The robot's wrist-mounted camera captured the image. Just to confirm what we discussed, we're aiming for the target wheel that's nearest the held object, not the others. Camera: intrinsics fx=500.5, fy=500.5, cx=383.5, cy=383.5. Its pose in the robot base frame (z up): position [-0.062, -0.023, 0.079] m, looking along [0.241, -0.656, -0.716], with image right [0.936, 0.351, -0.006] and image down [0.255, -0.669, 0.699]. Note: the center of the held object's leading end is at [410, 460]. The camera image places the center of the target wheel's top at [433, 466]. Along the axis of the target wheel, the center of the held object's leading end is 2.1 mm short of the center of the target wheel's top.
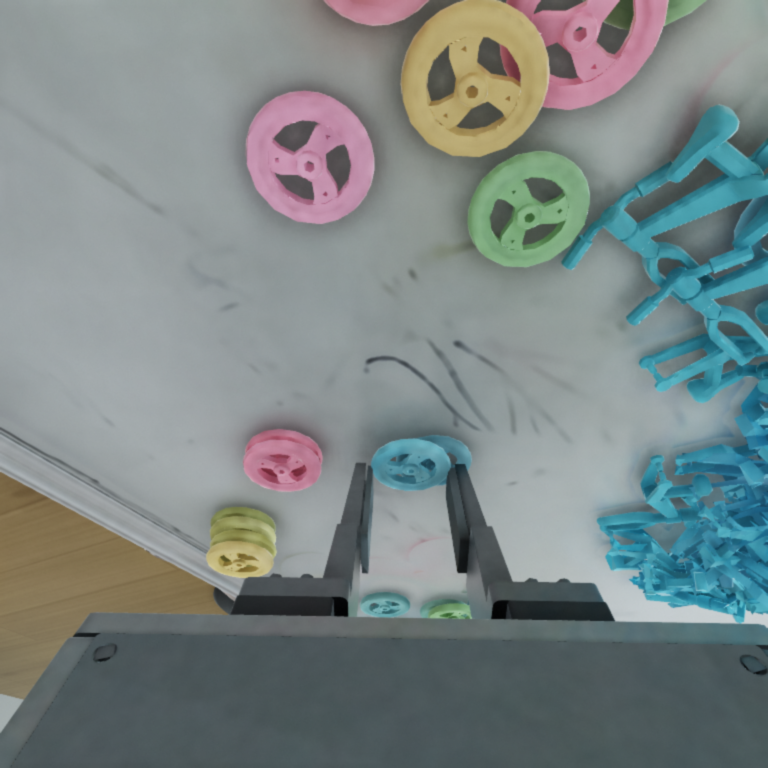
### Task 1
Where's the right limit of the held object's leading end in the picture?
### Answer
[449, 459]
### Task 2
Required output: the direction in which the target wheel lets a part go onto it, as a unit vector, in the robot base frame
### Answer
[0.00, 0.00, -1.00]
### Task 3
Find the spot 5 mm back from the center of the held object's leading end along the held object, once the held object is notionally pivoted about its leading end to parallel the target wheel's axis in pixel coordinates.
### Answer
[411, 471]
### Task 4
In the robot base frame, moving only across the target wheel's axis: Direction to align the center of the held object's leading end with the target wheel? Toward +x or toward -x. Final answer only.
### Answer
+x
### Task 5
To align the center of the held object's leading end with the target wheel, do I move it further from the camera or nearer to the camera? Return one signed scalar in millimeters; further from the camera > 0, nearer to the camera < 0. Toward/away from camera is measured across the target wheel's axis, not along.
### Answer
8
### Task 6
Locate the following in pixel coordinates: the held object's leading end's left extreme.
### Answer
[372, 462]
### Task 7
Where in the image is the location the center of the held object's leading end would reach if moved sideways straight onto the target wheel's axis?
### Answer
[434, 471]
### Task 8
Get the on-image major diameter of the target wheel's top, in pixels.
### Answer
74 px
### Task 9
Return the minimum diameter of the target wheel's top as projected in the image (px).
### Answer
44 px
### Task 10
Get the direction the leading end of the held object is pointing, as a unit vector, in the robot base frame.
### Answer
[0.01, 0.02, -1.00]
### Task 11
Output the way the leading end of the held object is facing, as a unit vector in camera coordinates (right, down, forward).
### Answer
[0.03, -0.71, 0.70]
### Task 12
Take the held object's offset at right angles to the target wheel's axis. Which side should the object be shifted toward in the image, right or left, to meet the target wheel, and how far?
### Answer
Right, 9 mm
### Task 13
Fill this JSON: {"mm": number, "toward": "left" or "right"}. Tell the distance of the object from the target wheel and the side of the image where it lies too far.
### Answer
{"mm": 9, "toward": "left"}
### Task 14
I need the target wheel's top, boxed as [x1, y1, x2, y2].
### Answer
[396, 443, 470, 487]
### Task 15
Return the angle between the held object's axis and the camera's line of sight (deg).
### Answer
54 degrees
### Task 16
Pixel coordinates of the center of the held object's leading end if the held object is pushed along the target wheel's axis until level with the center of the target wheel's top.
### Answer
[410, 456]
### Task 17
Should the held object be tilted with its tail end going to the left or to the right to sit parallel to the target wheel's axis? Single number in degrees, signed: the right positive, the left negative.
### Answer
1
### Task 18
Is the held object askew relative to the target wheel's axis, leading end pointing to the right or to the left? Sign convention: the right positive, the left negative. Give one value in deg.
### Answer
1
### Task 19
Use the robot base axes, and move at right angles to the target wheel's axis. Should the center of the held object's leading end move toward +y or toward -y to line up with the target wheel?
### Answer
-y
